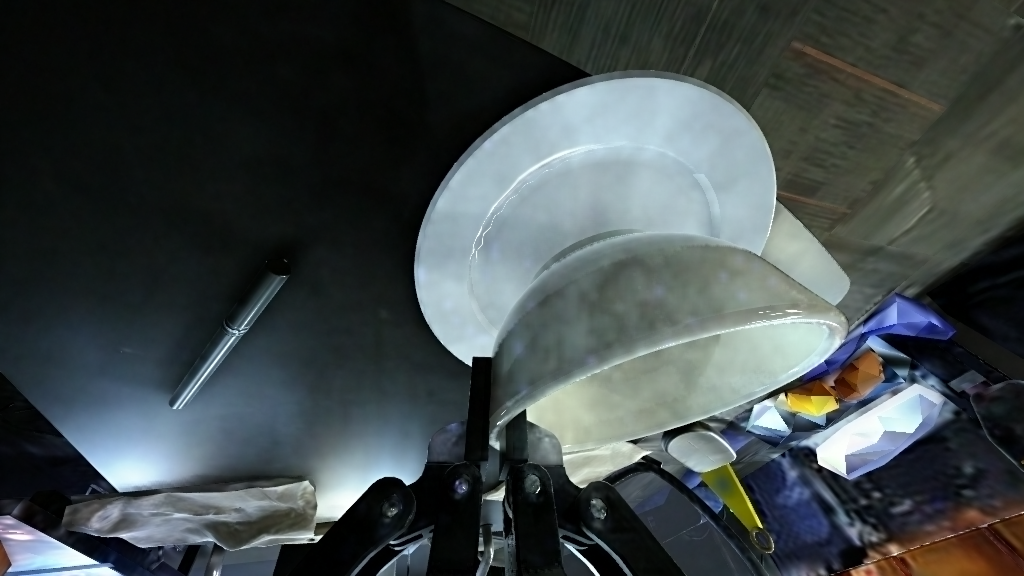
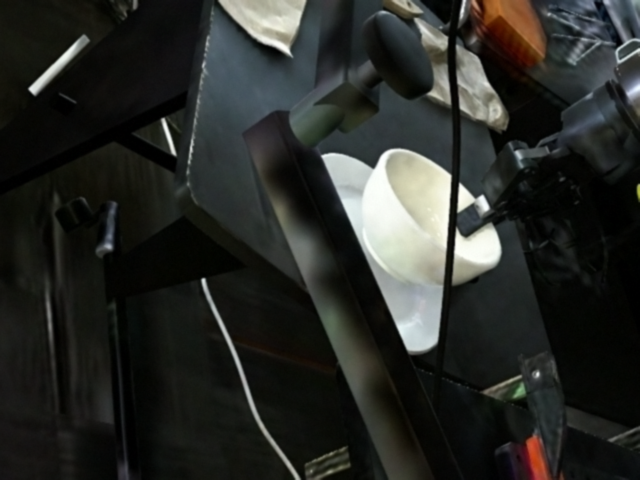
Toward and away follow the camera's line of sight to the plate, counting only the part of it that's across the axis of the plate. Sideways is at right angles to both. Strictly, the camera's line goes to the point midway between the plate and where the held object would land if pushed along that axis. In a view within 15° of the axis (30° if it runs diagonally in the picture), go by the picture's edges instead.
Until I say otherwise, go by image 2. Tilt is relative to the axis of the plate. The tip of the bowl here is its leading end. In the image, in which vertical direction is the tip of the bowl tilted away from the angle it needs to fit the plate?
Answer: Down
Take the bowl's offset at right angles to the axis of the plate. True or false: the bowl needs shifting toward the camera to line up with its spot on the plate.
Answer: True
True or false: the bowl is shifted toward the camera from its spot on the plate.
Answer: False
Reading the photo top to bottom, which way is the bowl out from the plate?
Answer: Toward the bottom
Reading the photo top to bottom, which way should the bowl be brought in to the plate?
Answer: Toward the top
